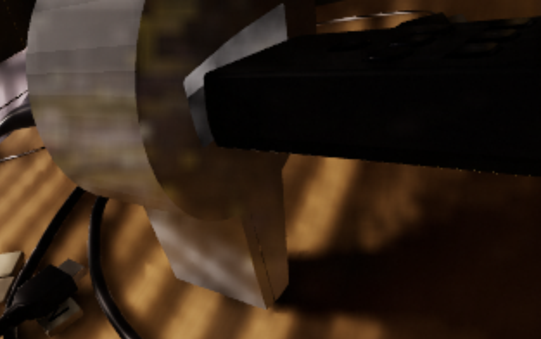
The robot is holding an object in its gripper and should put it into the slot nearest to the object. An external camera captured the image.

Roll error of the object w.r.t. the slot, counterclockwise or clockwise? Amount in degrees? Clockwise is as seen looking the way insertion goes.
Clockwise, 12°

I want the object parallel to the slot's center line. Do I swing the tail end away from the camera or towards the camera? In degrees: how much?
Towards, 1°

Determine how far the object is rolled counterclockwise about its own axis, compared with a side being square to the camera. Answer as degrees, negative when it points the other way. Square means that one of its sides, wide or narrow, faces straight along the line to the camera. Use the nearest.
14

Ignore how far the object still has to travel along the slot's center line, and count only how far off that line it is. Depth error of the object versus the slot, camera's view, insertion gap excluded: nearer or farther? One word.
nearer

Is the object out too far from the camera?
No

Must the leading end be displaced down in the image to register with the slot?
No

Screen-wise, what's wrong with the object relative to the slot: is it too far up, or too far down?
It's too far down on the screen.

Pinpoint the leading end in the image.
[253, 87]

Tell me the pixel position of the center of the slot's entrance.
[242, 73]

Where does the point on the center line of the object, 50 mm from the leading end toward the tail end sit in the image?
[492, 86]

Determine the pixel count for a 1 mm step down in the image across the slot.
3.9

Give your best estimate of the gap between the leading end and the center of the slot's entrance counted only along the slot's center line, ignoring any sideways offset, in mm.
8.8 mm

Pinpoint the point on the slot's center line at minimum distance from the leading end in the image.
[271, 72]
